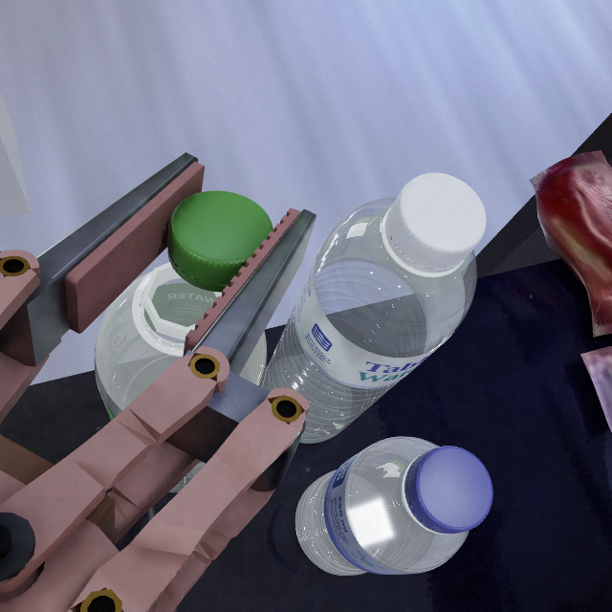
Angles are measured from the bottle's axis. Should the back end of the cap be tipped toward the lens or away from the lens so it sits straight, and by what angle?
Toward the lens, 14°
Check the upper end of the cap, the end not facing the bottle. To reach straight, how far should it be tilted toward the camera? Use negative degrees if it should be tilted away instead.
14°
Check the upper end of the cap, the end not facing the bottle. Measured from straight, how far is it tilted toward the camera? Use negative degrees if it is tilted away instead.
-14°
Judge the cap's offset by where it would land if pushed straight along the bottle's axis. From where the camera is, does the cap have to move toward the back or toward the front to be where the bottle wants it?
front
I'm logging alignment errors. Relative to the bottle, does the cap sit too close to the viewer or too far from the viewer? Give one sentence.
It sits too far from the viewer.
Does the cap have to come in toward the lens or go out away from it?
in
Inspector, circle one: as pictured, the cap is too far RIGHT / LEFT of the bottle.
Right
